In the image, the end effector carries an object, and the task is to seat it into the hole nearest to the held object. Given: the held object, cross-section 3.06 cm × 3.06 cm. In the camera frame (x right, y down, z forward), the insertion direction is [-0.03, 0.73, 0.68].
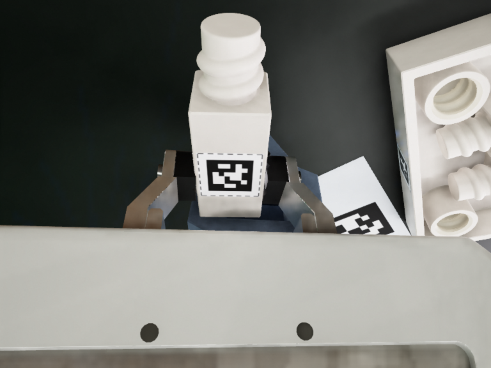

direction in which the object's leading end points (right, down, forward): [-0.03, 0.67, 0.74]

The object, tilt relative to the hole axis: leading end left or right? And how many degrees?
0°

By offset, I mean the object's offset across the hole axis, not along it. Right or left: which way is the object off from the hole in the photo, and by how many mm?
Left, 14.2 mm

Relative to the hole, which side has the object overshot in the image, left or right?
Left

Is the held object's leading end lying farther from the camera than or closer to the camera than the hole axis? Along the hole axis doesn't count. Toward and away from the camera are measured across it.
closer

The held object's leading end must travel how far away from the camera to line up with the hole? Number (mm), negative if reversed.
3.1

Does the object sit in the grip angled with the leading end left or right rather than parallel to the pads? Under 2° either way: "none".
right
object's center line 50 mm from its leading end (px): (230, 116)
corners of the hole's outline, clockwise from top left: (228, 173), (287, 176), (291, 221), (223, 218)
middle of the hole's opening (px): (257, 195)

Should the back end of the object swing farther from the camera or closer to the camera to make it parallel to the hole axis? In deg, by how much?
farther, 5°
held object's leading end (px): (230, 194)

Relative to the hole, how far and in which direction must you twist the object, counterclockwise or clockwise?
Twist it 3° clockwise.

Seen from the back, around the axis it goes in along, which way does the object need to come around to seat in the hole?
Clockwise

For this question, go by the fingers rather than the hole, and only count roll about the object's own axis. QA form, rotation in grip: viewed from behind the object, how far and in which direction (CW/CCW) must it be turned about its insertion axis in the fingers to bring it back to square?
2° CCW
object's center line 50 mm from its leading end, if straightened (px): (230, 110)
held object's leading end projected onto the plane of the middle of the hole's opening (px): (230, 198)
